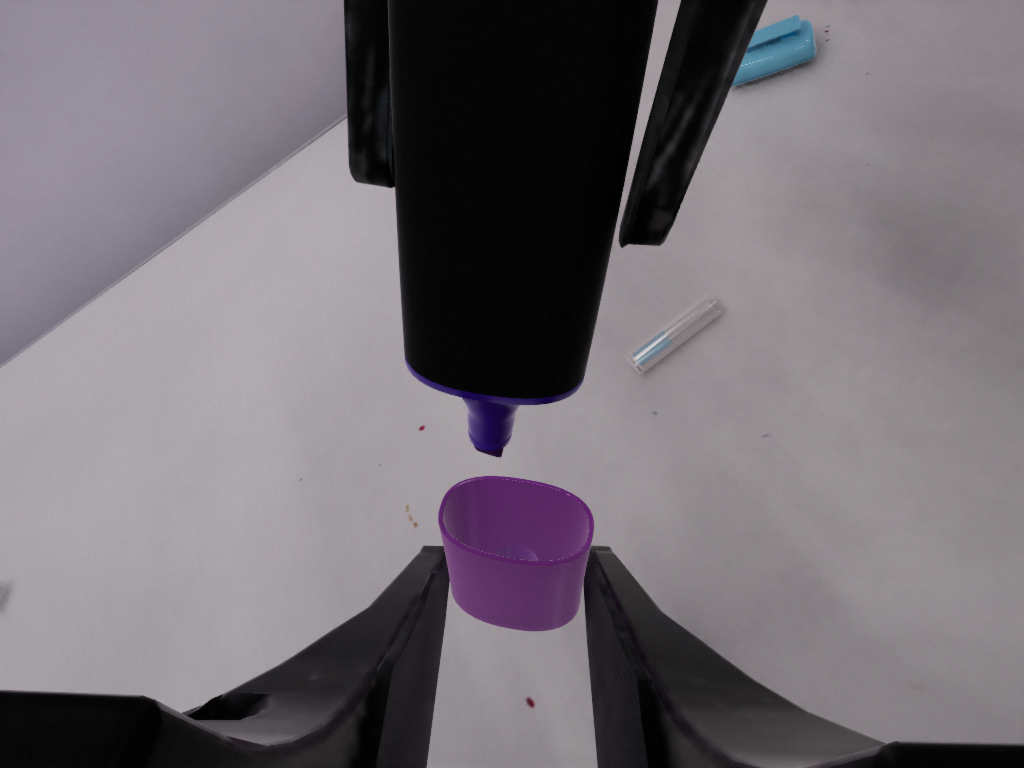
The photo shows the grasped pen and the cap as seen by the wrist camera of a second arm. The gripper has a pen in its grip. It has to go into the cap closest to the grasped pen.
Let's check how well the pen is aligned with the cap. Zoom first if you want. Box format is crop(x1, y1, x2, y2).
crop(340, 310, 630, 600)
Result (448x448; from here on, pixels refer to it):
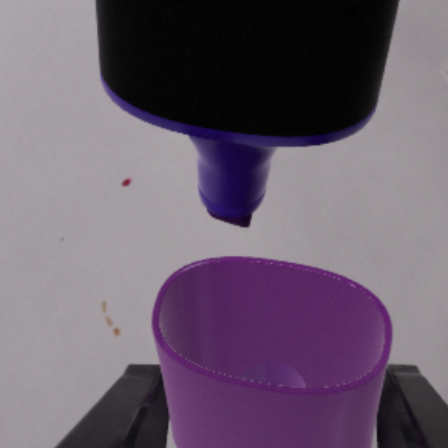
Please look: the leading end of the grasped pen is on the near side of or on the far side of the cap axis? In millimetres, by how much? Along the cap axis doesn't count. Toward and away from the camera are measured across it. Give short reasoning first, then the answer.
Leading end at [230, 222], cap at [271, 321]
Gap along the axis ≈ 2.2 mm
Pushed straight in, it lands at [230, 232]
Its miss has a component of 89.8 px to the far side
Scale that way ≈ 7.48 px/mm
Offset = 89.8 / 7.48 = 12.0 mm
=> Far side, 12.0 mm
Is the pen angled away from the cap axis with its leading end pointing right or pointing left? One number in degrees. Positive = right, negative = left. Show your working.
Leading end at [230, 222]
30 mm back along its center line: [243, 48]
If it were straight, that would be at [221, 46]
The difference has a component of 21.7 px right
At about 10.39 px/mm, that's 21.7 / 10.39 = 2.1 mm
Its rear end leans asin(2.1 / 30) = 4° that way, so its leading end points left
=> -4
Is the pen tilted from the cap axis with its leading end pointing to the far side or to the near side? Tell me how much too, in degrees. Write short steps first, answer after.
If it were straight, the pen would be seen about 34° from end-on
It's seen about 34° from end-on
Its rear end leans 34 - 34 = 0°
=> 0°
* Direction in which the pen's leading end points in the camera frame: [-0.07, 0.63, 0.77]
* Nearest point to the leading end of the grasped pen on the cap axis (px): [271, 311]
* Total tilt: 4°
